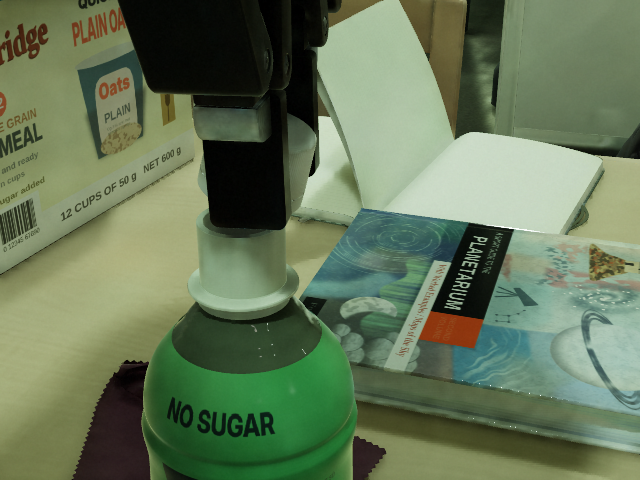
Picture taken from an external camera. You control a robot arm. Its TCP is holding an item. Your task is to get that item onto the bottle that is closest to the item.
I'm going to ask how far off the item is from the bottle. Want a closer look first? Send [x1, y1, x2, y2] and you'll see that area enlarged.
[180, 90, 390, 300]
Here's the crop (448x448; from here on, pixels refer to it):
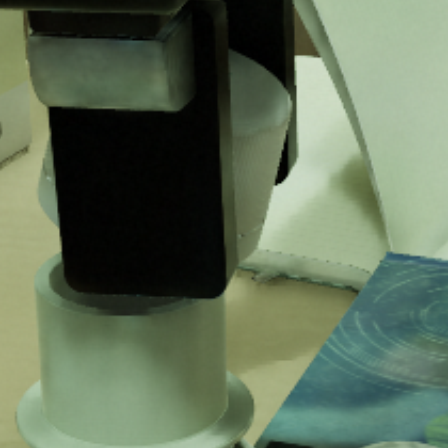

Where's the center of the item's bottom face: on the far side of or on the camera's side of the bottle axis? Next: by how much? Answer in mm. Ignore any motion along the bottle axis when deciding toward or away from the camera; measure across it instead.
8 mm to the far side

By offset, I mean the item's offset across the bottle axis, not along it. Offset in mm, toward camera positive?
-8 mm

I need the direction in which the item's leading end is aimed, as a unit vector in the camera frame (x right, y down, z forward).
[-0.25, 0.84, 0.48]

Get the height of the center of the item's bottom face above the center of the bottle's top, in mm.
5

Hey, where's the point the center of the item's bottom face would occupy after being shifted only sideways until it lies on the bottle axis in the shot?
(127, 238)

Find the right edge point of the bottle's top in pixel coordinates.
(225, 270)

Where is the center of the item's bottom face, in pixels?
(149, 213)

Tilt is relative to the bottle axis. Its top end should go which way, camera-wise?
Away from the camera.

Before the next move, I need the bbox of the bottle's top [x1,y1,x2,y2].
[33, 235, 225, 316]

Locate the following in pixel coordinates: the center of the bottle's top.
(129, 274)

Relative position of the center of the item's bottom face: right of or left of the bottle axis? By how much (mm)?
3 mm right

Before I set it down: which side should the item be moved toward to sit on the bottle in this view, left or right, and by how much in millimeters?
Left, 3 millimeters

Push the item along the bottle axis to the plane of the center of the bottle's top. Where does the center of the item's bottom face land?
(150, 247)
